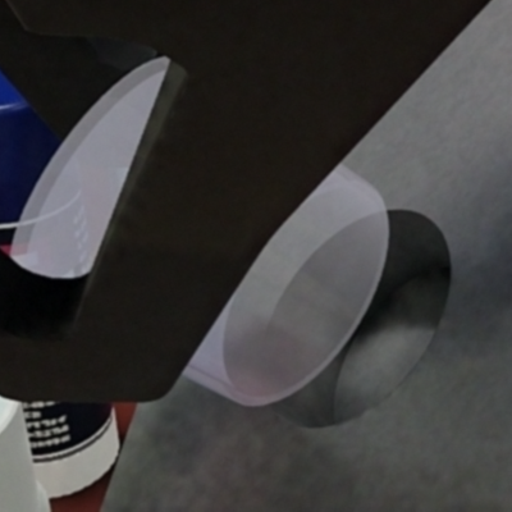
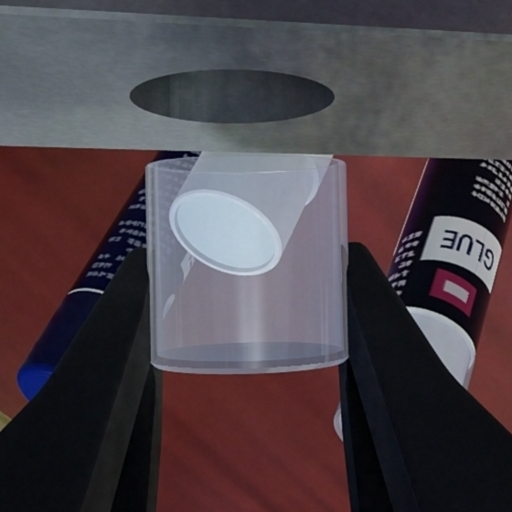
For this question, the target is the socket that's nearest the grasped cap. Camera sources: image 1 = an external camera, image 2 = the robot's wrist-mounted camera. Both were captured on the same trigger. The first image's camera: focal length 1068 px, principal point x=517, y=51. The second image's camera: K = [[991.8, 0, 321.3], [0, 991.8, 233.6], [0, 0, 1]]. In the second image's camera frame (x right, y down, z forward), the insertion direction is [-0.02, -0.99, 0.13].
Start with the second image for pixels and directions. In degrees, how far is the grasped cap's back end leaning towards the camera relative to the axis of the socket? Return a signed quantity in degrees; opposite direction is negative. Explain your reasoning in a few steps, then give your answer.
If it were straight, the grasped cap would be seen about 79° from end-on
It's seen about 85° from end-on
Its back end leans 85 - 79 = 6° further from the camera, so its leading end points nearer to the camera
=> -6

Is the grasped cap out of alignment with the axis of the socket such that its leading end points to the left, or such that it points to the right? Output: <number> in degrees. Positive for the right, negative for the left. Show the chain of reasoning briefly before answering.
Leading end at x=246, y=164
20 mm back along its center line: x=249, y=323
If it were straight, that would be at x=247, y=324
The difference has a component of 2.1 px to the right
At about 8.06 px/mm, that's 2.1 / 8.06 = 0.3 mm
Its back end leans asin(0.3 / 20) = 1° that way, so its leading end points to the left
=> -1
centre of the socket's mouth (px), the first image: x=352, y=311
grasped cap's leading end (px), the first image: x=300, y=286
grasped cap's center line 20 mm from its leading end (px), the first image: x=141, y=192
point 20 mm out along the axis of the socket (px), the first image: x=225, y=214
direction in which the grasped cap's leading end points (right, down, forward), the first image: [0.62, 0.56, 0.55]
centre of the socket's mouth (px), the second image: x=232, y=99
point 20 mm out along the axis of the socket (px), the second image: x=234, y=256
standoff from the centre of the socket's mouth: 8.4 mm
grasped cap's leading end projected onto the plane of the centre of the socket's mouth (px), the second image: x=245, y=99
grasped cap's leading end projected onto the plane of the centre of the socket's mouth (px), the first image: x=351, y=324

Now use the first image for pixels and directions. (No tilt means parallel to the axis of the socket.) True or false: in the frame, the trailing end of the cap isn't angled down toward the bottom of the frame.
False

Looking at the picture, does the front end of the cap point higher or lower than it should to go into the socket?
higher

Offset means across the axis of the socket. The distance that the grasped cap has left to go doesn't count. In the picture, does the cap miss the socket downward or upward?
It misses downward in the picture.

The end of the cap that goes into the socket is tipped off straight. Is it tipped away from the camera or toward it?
toward

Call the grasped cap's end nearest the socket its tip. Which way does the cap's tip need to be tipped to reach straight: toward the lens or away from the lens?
Away from the lens, by 4°.
